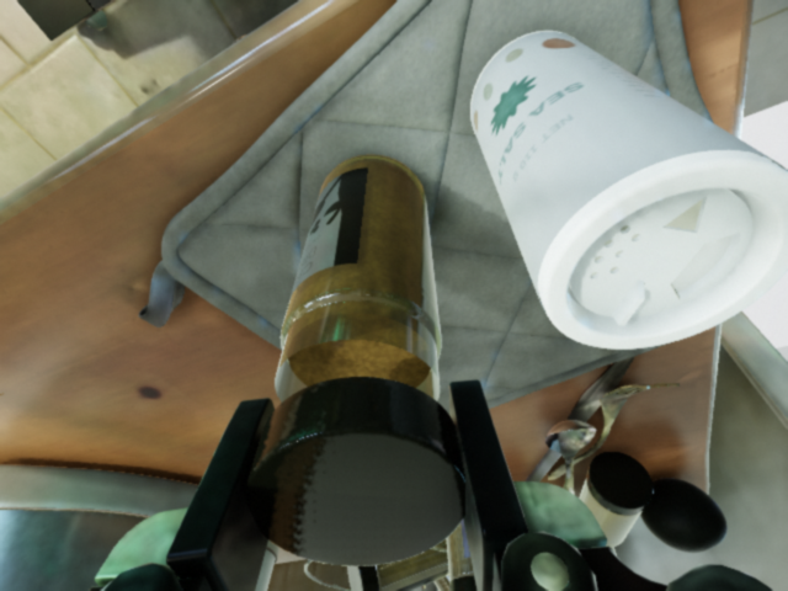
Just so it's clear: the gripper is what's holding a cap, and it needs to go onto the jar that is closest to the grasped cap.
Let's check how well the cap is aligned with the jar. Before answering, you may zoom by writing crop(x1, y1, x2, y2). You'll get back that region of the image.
crop(210, 300, 500, 590)
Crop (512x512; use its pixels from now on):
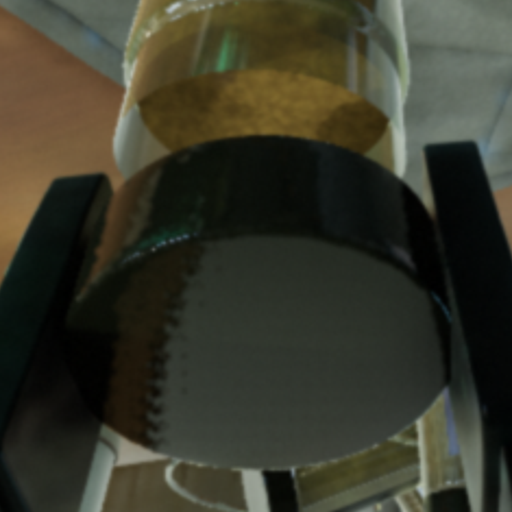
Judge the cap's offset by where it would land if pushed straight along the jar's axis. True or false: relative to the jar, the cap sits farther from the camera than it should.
True
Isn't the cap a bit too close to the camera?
No
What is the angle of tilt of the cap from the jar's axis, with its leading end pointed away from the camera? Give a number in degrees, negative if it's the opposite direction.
14
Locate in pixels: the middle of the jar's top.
(265, 111)
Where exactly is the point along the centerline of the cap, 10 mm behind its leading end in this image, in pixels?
(263, 338)
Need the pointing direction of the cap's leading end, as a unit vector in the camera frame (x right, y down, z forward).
[-0.04, -0.50, 0.87]
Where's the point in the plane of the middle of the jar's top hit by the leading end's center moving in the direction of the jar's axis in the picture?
(275, 124)
